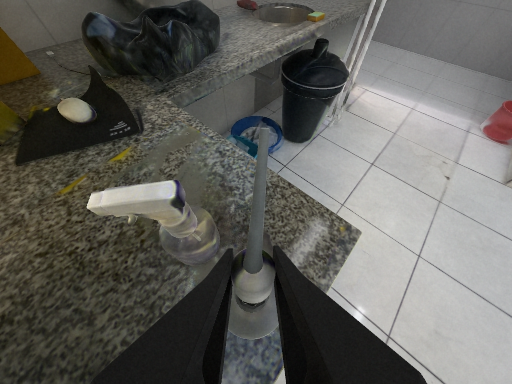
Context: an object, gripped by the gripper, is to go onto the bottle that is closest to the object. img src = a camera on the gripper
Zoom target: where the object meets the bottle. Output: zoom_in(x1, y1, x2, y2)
zoom_in(190, 190, 330, 330)
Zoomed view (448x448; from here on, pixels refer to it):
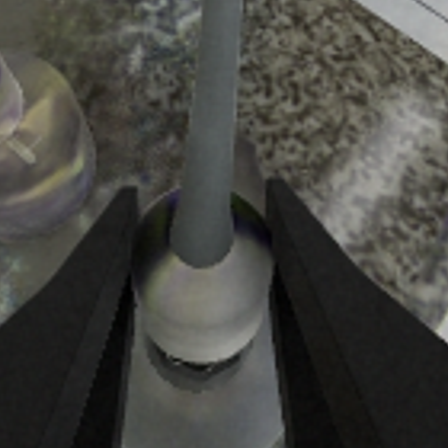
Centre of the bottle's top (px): [199, 320]
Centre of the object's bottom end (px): [201, 289]
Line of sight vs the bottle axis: 4 degrees
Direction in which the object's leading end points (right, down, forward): [-0.01, 0.72, 0.69]
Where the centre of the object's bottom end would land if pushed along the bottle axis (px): [201, 292]
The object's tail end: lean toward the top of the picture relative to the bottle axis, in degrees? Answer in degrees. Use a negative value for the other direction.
14
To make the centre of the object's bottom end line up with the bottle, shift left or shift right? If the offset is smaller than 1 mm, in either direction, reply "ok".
ok
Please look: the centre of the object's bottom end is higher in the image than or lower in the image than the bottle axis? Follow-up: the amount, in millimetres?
Higher, 5 mm
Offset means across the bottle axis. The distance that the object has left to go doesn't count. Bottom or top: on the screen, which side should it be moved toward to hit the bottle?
bottom
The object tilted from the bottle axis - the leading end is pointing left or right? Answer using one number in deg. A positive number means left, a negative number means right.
-1
